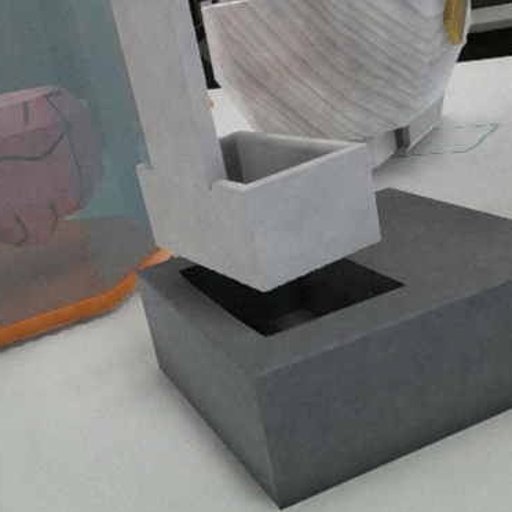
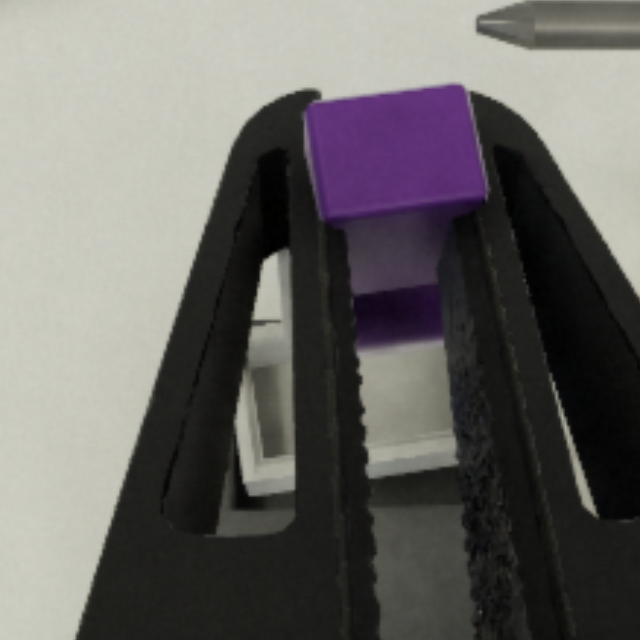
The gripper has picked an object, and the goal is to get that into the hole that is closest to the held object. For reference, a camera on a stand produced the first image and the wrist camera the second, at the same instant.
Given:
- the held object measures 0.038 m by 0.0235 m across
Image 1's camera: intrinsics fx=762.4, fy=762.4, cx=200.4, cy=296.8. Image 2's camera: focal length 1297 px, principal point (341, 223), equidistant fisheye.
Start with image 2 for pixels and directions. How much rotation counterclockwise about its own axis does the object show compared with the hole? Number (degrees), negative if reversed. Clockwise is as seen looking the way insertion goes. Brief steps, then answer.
Across its bottom, its midline runs from (238, 425) to (473, 390)
Matched to the hole, that would run from (237, 410) to (475, 404)
So it's rolled about 7° counterclockwise
Answer: +7
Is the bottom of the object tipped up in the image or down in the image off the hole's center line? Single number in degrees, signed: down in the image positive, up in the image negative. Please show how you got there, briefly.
Bottom at (356, 408)
50 mm back along its center line: (369, 326)
If it were straight, that would be at (372, 334)
The difference has a component of 7.2 px up in the image
At about 7.98 px/mm, that's 7.2 / 7.98 = 0.9 mm
Its rear end leans asin(0.9 / 50) = 1° that way, so its bottom points down in the image
Answer: +1
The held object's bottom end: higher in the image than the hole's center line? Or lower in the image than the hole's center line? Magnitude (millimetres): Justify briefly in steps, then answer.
Bottom at (356, 408), hole at (351, 429)
Gap along the axis ≈ 7.0 mm
Pushed straight in, it lands at (355, 416)
Its miss has a component of 13.1 px up in the image
Scale that way ≈ 6.0 px/mm
Offset = 13.1 / 6.0 = 2.2 mm
Answer: Higher, 2.2 mm
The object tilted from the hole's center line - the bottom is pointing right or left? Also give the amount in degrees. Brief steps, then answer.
Bottom at (356, 408)
50 mm back along its center line: (369, 326)
If it were straight, that would be at (372, 334)
The difference has a component of 3.0 px left
At about 8.18 px/mm, that's 3.0 / 8.18 = 0.4 mm
Its rear end leans asin(0.4 / 50) = 0° that way
Answer: 0 deg
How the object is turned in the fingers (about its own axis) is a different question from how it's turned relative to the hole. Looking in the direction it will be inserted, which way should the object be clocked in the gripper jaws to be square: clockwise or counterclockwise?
Clockwise
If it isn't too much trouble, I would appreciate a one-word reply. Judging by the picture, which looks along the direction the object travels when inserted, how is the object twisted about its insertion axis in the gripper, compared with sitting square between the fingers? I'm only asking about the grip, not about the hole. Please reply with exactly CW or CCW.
CCW
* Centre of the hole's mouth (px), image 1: (278, 277)
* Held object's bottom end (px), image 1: (259, 244)
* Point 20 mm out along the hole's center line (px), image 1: (258, 169)
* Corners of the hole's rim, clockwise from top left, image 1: (174, 271), (290, 233), (407, 285), (262, 338)
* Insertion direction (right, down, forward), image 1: [0.21, 0.91, 0.37]
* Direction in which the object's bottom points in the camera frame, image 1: [0.22, 0.90, 0.38]
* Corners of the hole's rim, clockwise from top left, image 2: (228, 354), (470, 349), (477, 503), (229, 510)
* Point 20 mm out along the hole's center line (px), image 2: (356, 407)
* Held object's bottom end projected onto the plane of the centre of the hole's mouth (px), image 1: (266, 280)
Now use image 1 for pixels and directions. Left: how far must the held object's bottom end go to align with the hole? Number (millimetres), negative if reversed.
-2.2
